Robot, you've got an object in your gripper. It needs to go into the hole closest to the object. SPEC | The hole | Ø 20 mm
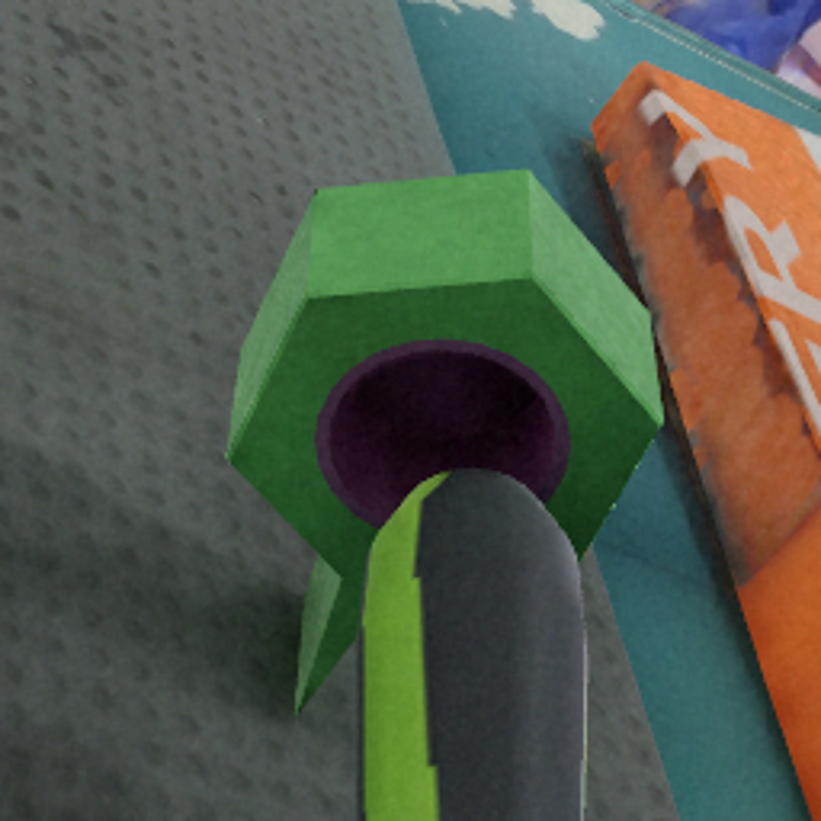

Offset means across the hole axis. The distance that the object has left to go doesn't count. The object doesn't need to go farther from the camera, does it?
Yes, it does.
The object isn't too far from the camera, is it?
No, it isn't.
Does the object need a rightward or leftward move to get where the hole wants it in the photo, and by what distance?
Leftward, 2.5 mm
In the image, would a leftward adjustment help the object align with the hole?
Yes
